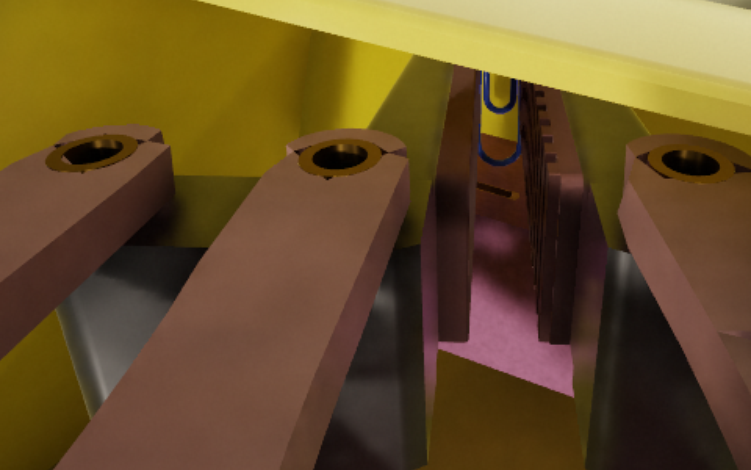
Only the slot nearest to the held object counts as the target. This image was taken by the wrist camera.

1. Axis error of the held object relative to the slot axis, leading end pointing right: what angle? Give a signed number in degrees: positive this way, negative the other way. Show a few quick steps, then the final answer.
Leading end at (498, 166)
10 mm back along its center line: (499, 111)
If it were straight, that would be at (509, 114)
The difference has a component of 10.1 px left
At about 5.67 px/mm, that's 10.1 / 5.67 = 1.8 mm
Its rear end leans asin(1.8 / 10) = 10° that way, so its leading end points right
Final answer: 10

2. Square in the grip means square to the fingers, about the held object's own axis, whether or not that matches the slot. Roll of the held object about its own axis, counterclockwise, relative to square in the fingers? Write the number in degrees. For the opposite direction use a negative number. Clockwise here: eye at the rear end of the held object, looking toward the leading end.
-4

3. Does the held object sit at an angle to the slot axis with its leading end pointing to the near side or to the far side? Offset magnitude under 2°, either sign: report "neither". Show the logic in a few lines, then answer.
Leading end at (498, 166)
10 mm back along its center line: (499, 111)
If it were straight, that would be at (509, 114)
The difference has a component of 3.1 px to the far side
At about 1.68 px/mm, that's 3.1 / 1.68 = 1.8 mm
Its rear end leans asin(1.8 / 10) = 10° that way, so its leading end points to the near side
Final answer: near side

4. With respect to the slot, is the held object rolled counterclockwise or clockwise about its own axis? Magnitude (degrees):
11° counterclockwise
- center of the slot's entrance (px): (484, 187)
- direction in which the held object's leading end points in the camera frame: [-0.01, 0.99, 0.10]

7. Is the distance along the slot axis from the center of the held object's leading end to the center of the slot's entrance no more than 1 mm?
no
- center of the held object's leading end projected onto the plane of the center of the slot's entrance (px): (494, 189)
